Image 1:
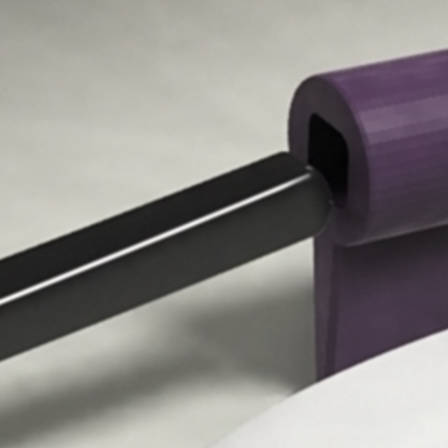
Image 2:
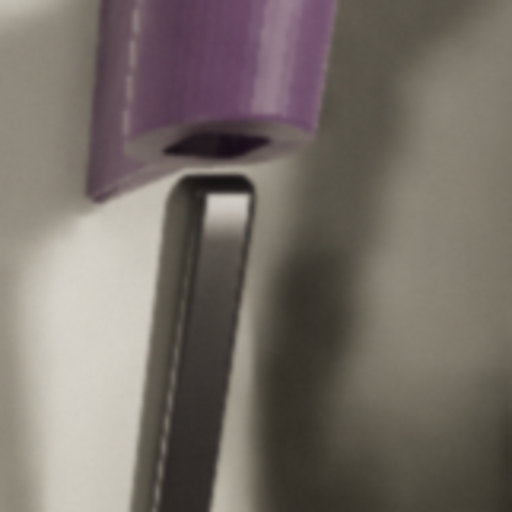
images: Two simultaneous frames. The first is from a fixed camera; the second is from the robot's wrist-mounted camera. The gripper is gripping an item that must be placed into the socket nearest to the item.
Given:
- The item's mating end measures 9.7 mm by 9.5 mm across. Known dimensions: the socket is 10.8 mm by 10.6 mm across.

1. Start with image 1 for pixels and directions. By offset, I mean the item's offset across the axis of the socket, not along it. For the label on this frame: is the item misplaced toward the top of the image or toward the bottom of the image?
Bottom
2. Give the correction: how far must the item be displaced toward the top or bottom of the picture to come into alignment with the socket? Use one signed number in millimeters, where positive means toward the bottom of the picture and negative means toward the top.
-3 mm
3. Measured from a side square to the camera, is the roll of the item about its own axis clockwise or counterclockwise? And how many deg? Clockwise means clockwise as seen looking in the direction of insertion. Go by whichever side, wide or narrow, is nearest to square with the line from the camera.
Clockwise, 32 degrees
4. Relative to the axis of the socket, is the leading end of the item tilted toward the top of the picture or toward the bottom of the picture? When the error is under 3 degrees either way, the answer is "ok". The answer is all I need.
Up
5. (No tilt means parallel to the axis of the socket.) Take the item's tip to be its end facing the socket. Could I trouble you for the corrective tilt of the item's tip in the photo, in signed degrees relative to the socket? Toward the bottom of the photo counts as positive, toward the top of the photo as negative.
+8°
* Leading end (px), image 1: (317, 186)
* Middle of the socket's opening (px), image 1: (327, 161)
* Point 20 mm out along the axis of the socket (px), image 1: (185, 191)
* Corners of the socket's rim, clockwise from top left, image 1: (308, 107), (349, 139), (346, 216), (306, 182)
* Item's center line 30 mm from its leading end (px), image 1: (108, 267)
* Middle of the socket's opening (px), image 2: (215, 146)
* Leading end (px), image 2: (213, 173)
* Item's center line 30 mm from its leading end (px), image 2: (179, 427)
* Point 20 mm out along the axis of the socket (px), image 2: (192, 330)
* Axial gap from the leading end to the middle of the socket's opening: 2 mm
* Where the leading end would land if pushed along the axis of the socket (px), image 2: (216, 152)
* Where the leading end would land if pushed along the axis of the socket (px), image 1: (332, 182)
